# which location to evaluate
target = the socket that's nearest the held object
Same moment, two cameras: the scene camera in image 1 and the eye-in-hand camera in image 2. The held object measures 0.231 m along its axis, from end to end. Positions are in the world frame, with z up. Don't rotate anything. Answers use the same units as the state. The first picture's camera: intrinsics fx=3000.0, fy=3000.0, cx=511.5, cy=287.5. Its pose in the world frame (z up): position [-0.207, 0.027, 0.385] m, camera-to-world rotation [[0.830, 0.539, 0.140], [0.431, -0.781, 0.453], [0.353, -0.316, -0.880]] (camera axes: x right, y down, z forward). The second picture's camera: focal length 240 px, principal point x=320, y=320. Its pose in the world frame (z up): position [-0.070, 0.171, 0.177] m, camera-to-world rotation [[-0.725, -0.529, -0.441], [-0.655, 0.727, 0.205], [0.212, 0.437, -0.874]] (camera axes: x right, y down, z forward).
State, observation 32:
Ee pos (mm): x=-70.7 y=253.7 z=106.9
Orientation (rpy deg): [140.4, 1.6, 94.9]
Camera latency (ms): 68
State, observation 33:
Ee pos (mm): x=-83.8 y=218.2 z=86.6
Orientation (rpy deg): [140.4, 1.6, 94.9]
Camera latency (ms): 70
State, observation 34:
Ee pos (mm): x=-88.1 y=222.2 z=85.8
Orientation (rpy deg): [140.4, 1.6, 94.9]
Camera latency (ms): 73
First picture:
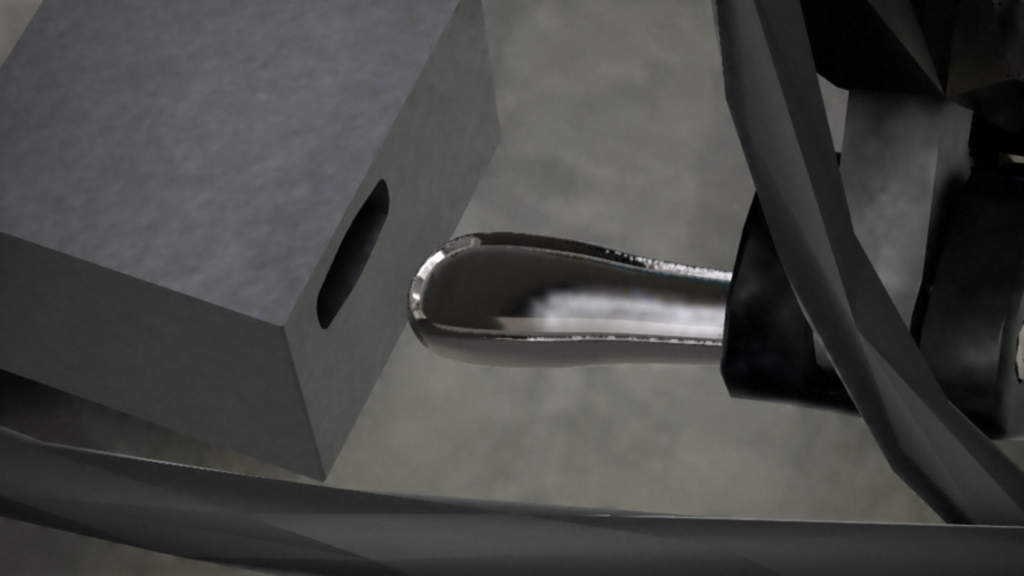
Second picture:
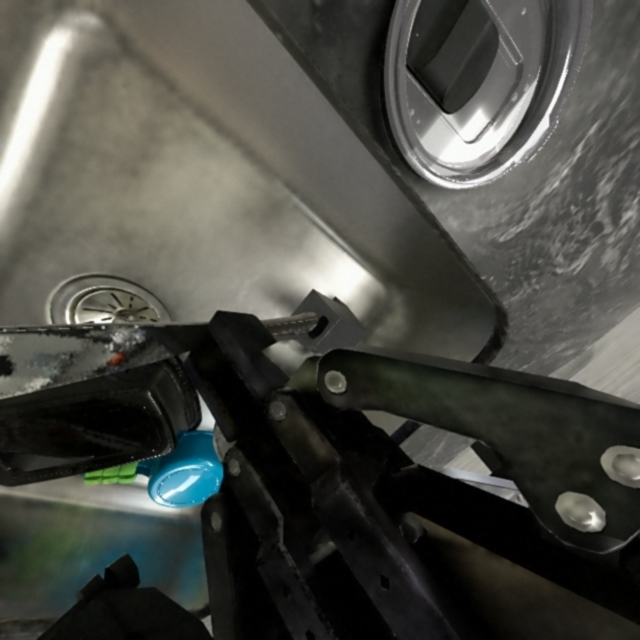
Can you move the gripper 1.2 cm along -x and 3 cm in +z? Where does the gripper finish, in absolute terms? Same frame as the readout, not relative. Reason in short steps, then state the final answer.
Now at x=-88.1 y=222.2 z=85.8
Move by x=-12.0 y=0.0 z=30.0
x: -88.1 - 12.0 = -100.1
y: 222.2 + 0.0 = 222.2
z: 85.8 + 30.0 = 115.8
Answer: x=-100.1 y=222.2 z=115.8
